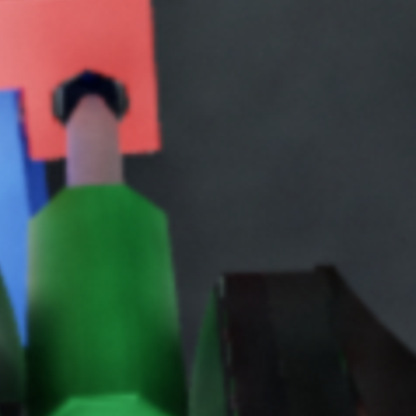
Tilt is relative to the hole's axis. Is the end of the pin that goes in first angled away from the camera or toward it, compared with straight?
away

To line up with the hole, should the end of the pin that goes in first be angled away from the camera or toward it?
toward

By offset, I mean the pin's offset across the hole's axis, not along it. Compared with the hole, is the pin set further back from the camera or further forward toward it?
Further forward

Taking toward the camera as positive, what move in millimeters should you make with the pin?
-1.7 mm

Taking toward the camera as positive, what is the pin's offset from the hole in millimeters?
1.7 mm
